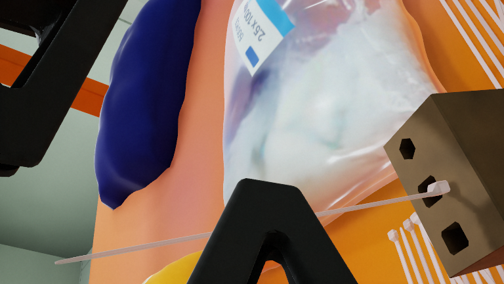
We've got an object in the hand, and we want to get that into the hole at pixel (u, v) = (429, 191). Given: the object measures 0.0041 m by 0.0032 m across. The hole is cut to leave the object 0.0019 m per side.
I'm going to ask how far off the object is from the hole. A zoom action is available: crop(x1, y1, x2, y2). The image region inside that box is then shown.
crop(324, 80, 504, 260)
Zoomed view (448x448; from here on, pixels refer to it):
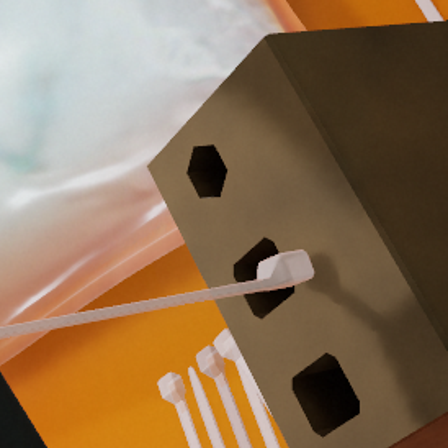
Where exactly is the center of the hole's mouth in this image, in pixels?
(263, 278)
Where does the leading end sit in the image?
(300, 267)
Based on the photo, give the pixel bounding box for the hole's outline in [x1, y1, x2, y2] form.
[229, 233, 298, 322]
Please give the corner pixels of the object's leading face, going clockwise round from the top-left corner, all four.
(283, 258), (309, 247), (319, 276), (292, 286)
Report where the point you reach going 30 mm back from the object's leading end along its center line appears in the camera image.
(70, 308)
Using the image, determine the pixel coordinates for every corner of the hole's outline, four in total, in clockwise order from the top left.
(229, 268), (268, 233), (298, 289), (257, 322)
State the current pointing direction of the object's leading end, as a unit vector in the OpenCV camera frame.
[0.90, -0.10, 0.43]
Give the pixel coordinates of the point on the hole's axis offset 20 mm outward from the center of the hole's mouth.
(118, 303)
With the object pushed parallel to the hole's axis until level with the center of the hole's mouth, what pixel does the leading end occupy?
(311, 265)
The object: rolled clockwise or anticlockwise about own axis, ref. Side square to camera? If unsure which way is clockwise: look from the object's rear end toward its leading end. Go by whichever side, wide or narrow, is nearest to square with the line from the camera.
anticlockwise
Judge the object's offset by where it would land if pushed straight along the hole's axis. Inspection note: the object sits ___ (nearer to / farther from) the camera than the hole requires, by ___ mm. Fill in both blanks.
Nearer to, 7.5 mm
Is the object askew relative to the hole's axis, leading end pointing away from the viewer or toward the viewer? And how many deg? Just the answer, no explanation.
0°
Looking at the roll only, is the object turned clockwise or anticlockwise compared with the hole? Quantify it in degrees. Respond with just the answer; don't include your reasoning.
clockwise, 13°
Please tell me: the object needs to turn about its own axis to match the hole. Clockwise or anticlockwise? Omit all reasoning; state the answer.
anticlockwise
